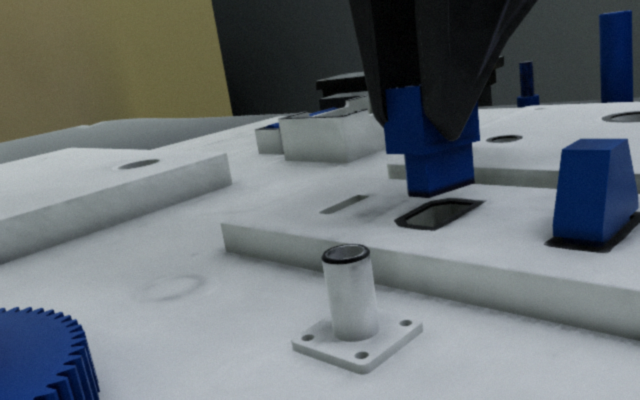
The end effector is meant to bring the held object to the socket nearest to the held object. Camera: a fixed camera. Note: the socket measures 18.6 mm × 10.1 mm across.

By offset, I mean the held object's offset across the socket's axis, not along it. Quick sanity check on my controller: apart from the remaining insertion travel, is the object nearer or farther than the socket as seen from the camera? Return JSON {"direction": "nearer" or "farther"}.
{"direction": "farther"}
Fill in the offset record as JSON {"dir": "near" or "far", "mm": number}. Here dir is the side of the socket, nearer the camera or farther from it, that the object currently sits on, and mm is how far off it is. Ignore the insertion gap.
{"dir": "far", "mm": 1.7}
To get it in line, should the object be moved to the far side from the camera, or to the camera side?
To the camera side, 1.7 mm.
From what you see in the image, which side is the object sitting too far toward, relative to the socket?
The right
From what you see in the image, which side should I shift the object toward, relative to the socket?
The left
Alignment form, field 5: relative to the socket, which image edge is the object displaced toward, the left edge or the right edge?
Right edge
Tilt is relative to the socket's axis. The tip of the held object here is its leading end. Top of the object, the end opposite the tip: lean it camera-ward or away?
Camera-ward
